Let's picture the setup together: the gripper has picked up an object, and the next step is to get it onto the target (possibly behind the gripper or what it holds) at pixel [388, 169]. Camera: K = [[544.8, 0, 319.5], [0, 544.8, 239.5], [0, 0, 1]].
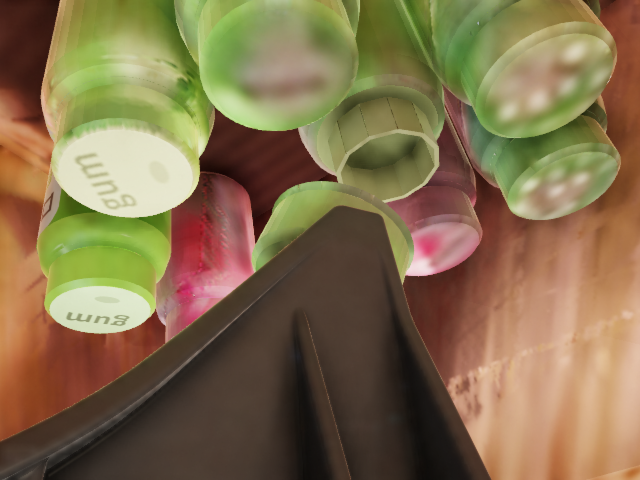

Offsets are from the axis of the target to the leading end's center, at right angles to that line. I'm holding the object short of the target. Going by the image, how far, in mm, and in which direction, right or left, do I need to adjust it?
18.0 mm, right

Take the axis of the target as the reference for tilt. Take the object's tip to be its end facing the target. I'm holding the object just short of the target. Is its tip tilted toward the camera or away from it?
Away from the camera.

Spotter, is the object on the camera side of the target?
Yes

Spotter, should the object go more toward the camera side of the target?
No

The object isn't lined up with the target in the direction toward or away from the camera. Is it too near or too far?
Too near

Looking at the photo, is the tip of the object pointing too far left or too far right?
It's pointing too far right.

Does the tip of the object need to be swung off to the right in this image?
No.
